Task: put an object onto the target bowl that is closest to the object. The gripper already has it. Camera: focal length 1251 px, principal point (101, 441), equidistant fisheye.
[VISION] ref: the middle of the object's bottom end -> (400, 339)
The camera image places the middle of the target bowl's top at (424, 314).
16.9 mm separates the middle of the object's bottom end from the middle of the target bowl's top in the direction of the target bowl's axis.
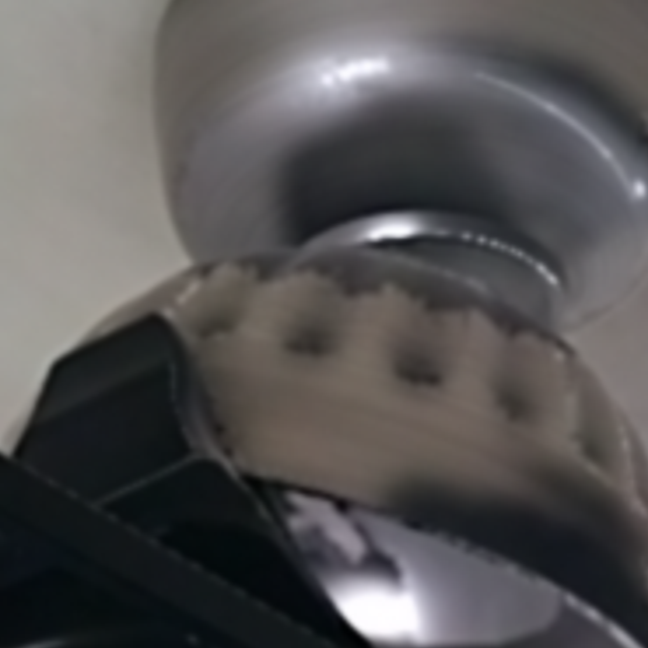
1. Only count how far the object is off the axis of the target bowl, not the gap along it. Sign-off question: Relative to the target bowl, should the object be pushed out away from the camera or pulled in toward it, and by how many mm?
Out away from the camera, 18.2 mm

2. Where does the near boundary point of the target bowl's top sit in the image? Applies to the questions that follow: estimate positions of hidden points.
(425, 233)

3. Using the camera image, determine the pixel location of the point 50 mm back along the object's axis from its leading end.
(335, 555)

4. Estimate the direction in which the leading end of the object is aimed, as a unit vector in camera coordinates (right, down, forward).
[0.35, -0.87, 0.36]

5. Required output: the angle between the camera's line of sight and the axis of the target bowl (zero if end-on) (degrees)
59°

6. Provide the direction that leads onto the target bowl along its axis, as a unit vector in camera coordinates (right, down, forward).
[0.12, -0.91, 0.40]

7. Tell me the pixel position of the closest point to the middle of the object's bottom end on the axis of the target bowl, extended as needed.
(424, 380)

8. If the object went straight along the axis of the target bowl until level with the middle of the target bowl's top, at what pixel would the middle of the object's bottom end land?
(401, 271)
